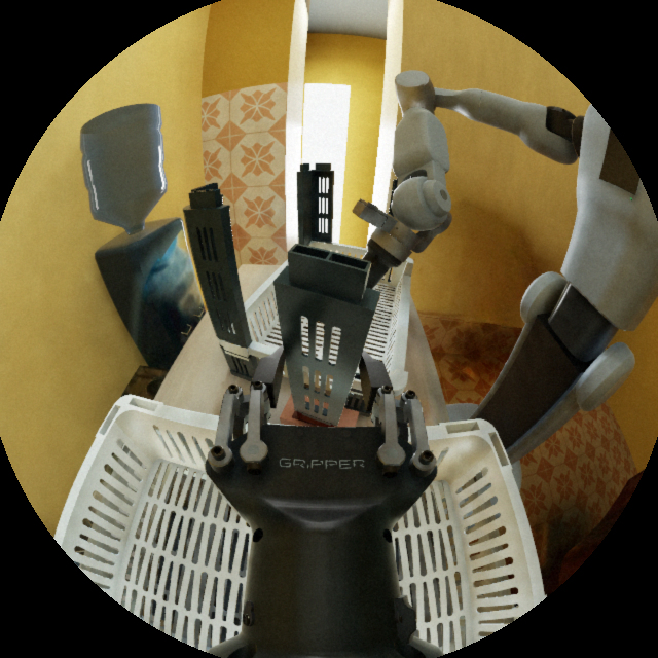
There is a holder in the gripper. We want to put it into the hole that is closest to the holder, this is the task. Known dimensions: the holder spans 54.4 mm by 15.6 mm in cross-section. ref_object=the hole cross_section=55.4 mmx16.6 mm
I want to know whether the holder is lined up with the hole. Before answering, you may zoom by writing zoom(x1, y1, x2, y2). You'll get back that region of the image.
zoom(180, 260, 370, 450)
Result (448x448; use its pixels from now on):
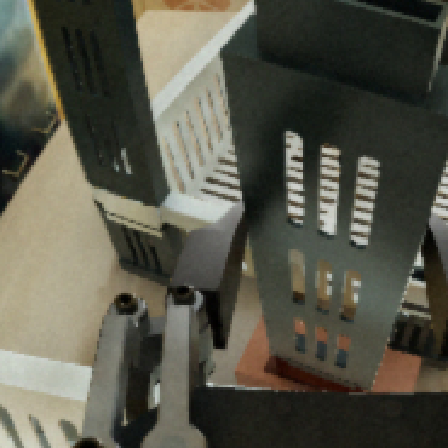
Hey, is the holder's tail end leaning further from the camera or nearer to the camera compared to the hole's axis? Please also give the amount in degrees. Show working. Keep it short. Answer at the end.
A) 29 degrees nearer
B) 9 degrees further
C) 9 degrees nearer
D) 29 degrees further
If it were straight, the holder would be seen about 27° from end-on
It's seen about 18° from end-on
Its tail end leans 27 - 18 = 9° nearer to the camera, so its lower end points further from the camera
So: C
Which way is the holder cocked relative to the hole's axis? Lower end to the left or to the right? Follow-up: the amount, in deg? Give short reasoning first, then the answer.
Lower end at (324, 370)
50 mm back along its center line: (326, 337)
If it were straight, that would be at (325, 321)
The difference has a component of 1.0 px to the right
At about 2.18 px/mm, that's 1.0 / 2.18 = 0.5 mm
Its tail end leans asin(0.5 / 50) = 1° that way, so its lower end points to the left
So: 1 degree left
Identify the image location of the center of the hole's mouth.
(315, 374)
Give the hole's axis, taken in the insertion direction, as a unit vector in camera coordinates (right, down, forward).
[-0.05, 0.75, 0.66]
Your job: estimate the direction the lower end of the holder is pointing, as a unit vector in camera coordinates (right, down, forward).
[-0.06, 0.63, 0.78]
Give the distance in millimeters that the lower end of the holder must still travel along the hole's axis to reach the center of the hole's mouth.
Hard to tell from this far: probably 0 to 31 mm. A closer look would settle it.
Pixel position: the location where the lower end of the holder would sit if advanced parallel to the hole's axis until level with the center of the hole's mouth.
(324, 375)
